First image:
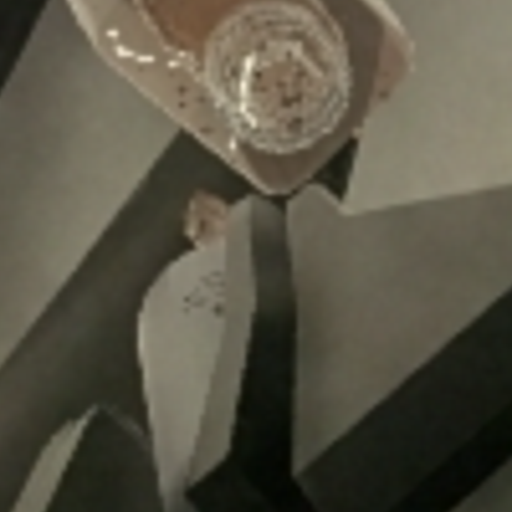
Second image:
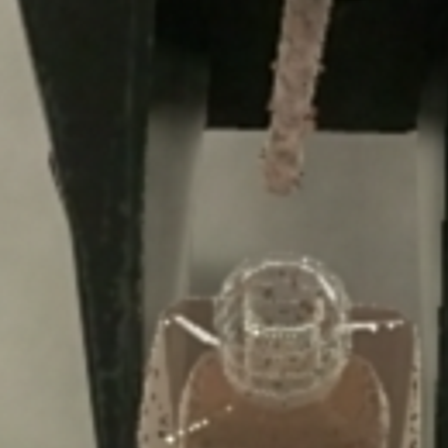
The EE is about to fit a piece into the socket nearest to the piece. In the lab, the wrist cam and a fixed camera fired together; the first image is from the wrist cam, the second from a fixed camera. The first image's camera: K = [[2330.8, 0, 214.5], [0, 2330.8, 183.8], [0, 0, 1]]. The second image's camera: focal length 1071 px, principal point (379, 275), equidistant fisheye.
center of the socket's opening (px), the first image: (287, 94)
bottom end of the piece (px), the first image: (204, 207)
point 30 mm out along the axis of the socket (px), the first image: (389, 238)
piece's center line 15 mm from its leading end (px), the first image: (220, 274)
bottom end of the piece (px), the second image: (281, 190)
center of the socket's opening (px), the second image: (283, 293)
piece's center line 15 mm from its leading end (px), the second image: (303, 53)
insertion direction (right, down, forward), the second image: [-0.05, 0.68, 0.73]
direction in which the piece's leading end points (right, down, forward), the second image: [-0.18, 0.71, 0.68]
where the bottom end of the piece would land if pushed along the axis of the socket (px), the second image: (281, 198)
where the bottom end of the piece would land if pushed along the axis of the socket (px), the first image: (201, 202)

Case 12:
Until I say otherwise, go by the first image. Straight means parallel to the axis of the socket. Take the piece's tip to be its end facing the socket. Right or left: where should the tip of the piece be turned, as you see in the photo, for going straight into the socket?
left

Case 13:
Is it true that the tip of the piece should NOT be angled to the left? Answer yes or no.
no

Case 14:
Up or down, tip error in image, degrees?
Down 3°

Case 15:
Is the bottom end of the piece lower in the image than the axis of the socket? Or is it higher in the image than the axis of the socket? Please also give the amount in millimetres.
lower, 9.2 mm

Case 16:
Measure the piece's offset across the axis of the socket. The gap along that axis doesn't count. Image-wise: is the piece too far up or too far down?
Too far down

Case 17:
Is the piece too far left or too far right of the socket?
left

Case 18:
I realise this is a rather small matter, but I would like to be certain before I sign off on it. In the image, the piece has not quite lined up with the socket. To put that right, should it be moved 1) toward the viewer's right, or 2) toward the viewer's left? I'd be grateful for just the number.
1
